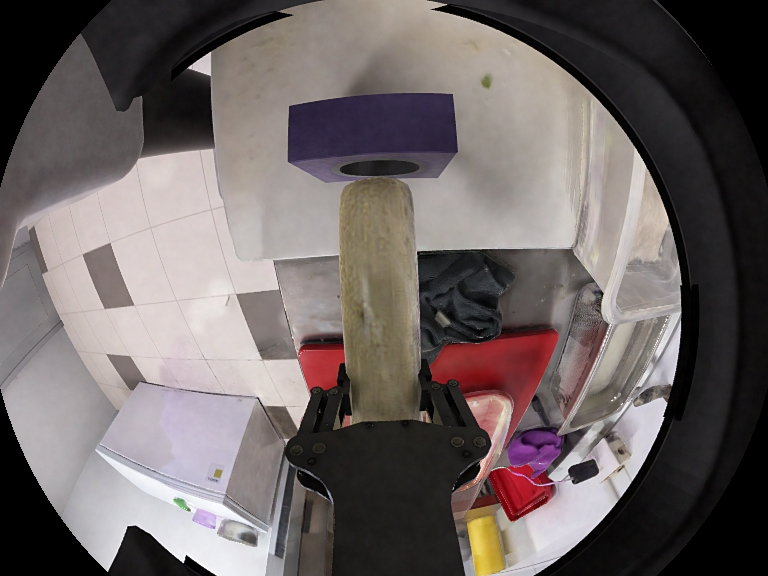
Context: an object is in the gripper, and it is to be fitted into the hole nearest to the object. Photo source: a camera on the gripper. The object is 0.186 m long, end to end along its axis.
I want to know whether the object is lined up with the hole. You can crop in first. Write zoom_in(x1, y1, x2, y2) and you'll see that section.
zoom_in(200, 110, 530, 440)
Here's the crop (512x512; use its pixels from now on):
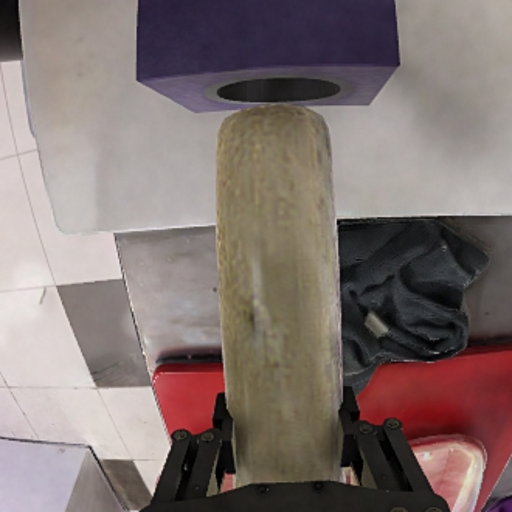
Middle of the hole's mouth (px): (278,91)
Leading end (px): (273,116)
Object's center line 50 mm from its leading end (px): (277,239)
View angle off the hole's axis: 77°
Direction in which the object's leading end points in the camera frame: [-0.04, -1.00, 0.00]
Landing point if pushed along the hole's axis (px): (272,92)
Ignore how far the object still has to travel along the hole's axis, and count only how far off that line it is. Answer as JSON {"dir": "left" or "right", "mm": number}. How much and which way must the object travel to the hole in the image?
{"dir": "right", "mm": 2.5}
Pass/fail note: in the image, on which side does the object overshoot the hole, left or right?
Left
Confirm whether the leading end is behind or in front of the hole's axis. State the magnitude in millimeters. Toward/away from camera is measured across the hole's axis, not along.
Can't tell exactly from this view: probably between 8.0 mm in front and 5.0 mm behind. A closer look or another angle would help.
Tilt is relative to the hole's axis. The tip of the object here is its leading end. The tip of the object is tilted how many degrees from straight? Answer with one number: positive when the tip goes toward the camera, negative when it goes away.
-12°
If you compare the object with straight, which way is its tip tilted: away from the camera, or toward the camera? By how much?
Away from the camera, 12 degrees
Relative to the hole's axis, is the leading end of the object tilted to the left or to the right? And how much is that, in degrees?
0°
